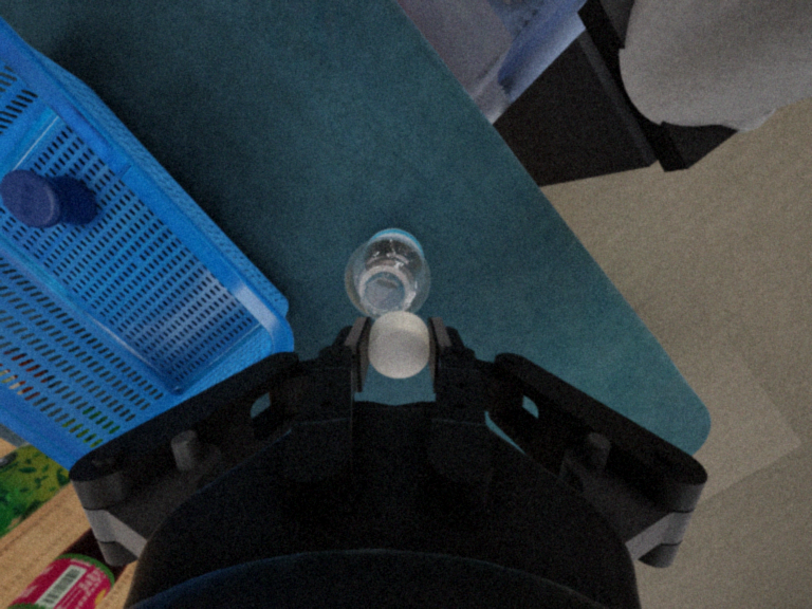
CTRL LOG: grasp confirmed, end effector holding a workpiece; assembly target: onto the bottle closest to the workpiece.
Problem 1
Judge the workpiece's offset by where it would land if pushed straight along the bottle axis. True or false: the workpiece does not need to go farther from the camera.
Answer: True
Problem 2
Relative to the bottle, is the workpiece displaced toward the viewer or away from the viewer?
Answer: Away from the viewer
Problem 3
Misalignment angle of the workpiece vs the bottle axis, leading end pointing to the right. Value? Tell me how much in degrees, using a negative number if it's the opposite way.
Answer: -1
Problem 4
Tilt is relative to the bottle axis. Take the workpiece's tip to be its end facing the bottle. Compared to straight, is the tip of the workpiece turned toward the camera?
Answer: Yes
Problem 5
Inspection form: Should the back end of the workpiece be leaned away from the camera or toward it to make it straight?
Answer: The back end should be leaned 7° toward the camera.
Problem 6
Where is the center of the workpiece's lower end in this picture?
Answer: [399, 336]
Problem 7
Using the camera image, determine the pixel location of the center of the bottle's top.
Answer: [382, 299]
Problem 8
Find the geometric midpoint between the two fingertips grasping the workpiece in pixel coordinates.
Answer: [399, 339]
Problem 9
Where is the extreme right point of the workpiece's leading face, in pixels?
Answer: [428, 340]
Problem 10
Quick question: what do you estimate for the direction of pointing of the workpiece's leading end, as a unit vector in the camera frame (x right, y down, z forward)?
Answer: [0.00, -0.42, 0.91]
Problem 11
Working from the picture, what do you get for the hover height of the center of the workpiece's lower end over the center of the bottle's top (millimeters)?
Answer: 15
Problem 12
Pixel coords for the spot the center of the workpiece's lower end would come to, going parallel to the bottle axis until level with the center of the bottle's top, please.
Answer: [400, 326]
